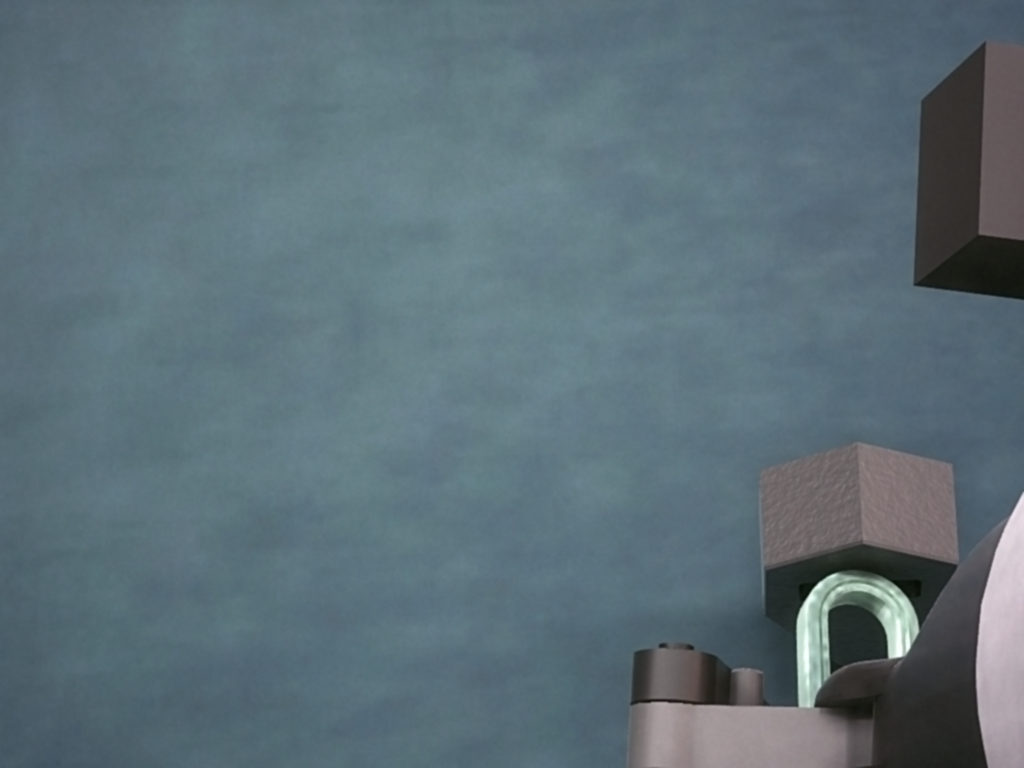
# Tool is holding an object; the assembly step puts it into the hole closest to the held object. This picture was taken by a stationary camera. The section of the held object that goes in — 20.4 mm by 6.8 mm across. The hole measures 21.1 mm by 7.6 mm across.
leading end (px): (855, 577)
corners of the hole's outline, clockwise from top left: (799, 583), (922, 579), (920, 597), (798, 601)
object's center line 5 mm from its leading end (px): (856, 603)
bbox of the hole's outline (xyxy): [798, 579, 922, 601]
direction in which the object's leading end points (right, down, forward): [0.00, -0.86, 0.50]
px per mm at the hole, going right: 5.8
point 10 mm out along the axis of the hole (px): (863, 643)

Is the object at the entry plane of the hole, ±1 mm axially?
yes
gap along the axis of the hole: 0 mm
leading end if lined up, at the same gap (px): (860, 592)
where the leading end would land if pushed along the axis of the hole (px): (855, 575)

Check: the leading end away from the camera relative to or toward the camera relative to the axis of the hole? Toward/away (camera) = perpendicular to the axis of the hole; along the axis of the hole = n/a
toward

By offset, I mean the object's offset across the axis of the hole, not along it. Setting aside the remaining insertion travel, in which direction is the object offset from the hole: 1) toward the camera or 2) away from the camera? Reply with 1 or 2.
1

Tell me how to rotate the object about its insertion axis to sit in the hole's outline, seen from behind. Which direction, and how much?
Counterclockwise, 16 degrees

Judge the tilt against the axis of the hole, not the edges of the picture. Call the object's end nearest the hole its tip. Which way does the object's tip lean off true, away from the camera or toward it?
Away

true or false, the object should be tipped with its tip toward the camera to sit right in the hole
true
